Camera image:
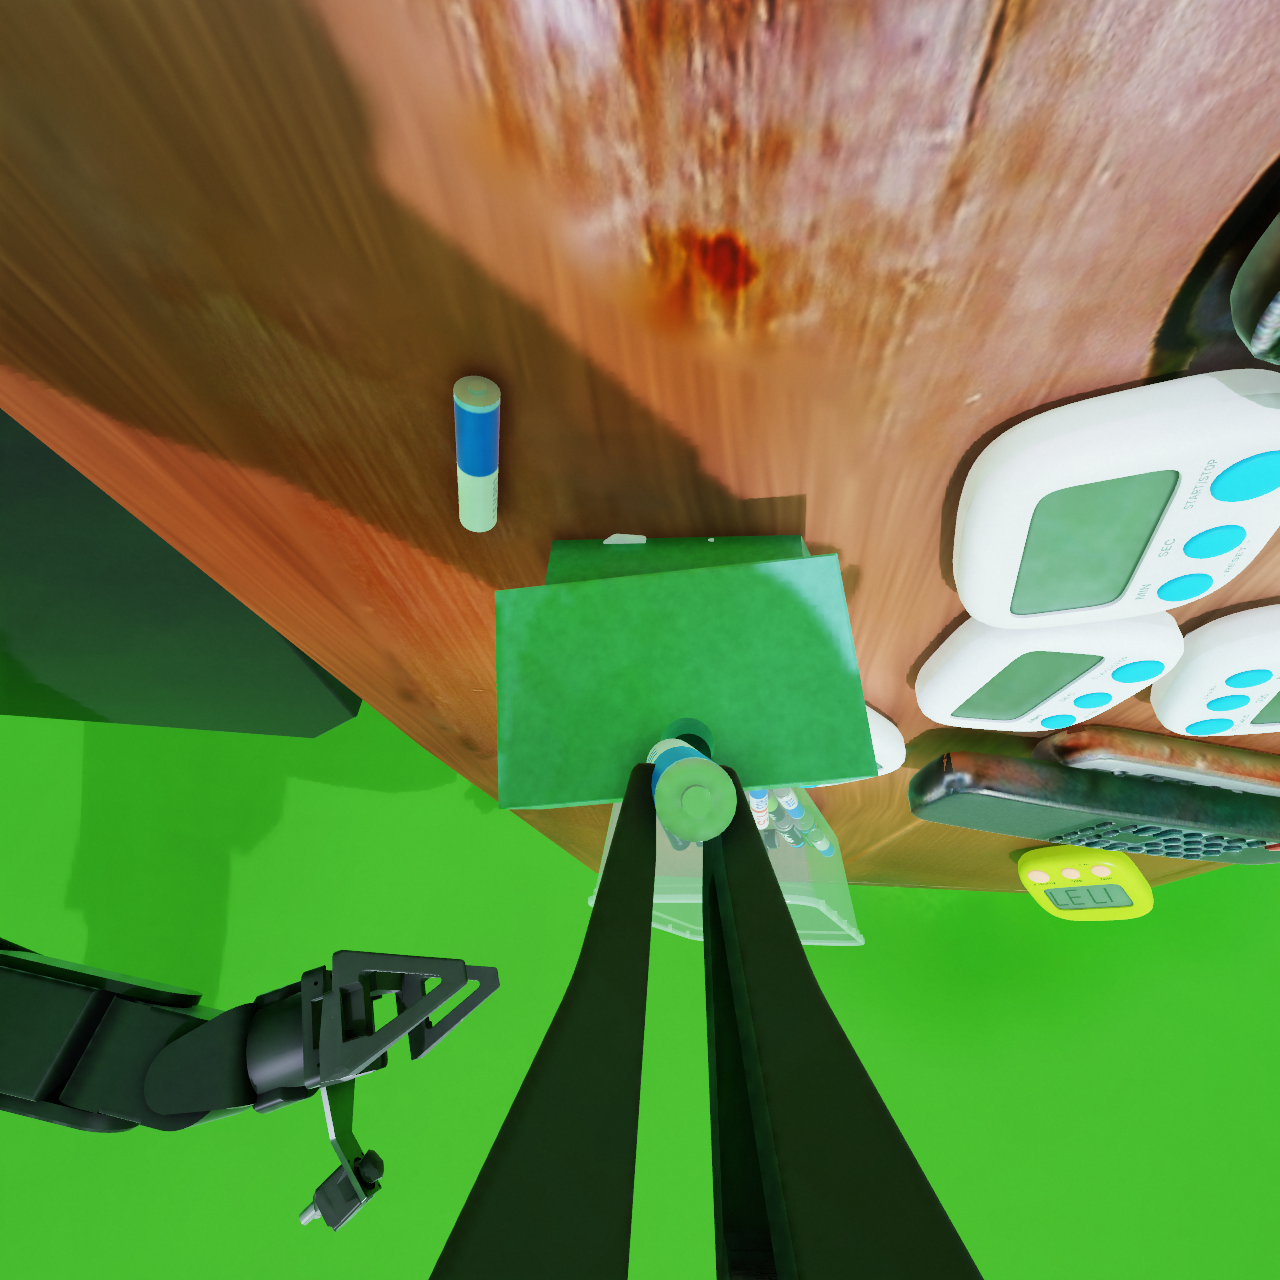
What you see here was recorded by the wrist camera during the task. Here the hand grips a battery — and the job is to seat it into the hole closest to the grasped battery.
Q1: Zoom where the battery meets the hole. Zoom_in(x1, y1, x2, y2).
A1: zoom_in(610, 670, 780, 840)
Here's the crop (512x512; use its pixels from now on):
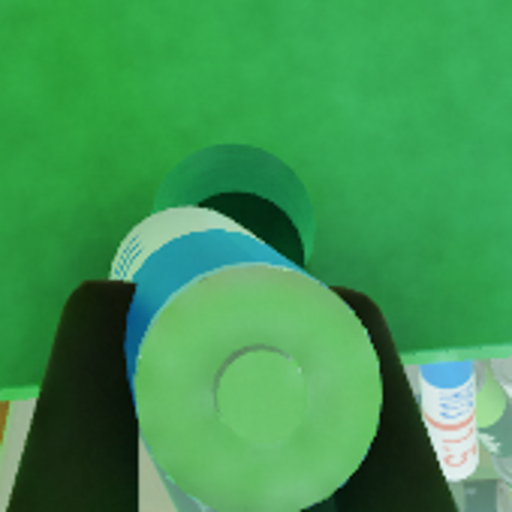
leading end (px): (187,285)
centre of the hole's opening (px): (232,225)
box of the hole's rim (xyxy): [150, 143, 315, 309]
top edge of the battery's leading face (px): (187,205)
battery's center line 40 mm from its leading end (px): (248,377)
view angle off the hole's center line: 6 deg
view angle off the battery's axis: 7 deg
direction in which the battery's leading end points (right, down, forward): [-0.01, 0.10, 0.99]
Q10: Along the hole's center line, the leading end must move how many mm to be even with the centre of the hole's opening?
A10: Unclear when looking along the axis: about 0 to 10 mm. A look from the side would help.
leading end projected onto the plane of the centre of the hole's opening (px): (188,287)
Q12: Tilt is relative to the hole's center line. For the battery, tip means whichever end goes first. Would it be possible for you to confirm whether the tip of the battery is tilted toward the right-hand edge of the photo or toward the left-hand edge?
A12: It is tilted toward the left-hand edge.
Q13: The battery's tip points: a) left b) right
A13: a
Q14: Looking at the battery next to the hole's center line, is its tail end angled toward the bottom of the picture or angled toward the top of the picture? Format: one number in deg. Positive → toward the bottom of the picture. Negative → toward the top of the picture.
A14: 10
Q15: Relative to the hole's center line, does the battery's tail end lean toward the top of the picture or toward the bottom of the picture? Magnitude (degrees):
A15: down, 10 deg
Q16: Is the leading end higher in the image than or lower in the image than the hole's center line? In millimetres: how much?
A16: lower, 4.0 mm
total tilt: 11 deg
